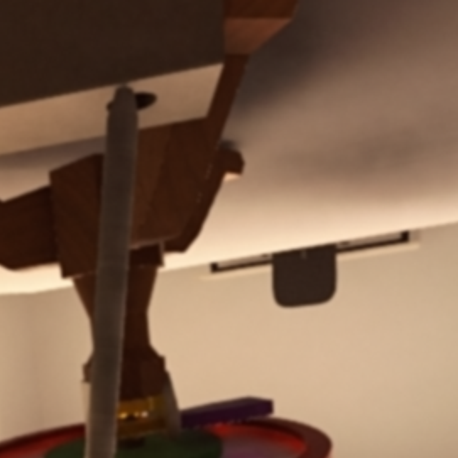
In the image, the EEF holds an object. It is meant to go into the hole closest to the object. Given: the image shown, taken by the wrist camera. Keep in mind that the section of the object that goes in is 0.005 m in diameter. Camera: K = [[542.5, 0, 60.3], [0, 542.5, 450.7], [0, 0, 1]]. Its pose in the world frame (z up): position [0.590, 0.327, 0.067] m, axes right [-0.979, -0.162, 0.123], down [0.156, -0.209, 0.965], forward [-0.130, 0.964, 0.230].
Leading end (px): (124, 90)
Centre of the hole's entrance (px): (131, 103)
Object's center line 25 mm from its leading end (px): (112, 260)
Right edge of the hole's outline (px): (157, 98)
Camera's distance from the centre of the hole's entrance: 11.0 cm
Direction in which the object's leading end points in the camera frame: [0.05, -0.98, -0.21]
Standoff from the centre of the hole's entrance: 1 mm
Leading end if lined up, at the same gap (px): (132, 110)
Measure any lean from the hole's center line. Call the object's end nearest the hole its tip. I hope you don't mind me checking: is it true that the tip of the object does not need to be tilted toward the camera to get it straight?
No
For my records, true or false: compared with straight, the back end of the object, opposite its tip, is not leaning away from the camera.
True
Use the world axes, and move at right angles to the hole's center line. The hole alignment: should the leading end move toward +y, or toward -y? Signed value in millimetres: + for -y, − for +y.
-9
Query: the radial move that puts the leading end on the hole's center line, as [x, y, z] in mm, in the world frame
[-3.8, 8.6, 0.0]
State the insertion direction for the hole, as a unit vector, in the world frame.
[0.00, 0.00, -1.00]
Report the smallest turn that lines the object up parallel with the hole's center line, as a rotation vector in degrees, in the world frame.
[1, -10, 0]
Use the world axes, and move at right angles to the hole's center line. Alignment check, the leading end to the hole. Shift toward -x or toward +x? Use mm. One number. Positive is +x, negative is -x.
-4
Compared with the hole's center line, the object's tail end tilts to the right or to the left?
Left
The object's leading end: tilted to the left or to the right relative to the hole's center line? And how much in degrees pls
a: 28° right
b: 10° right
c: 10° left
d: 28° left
b
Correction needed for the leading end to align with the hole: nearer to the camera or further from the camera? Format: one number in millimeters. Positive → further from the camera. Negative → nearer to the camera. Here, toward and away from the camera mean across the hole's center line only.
9
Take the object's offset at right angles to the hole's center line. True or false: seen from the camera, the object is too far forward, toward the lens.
True
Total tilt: 10°
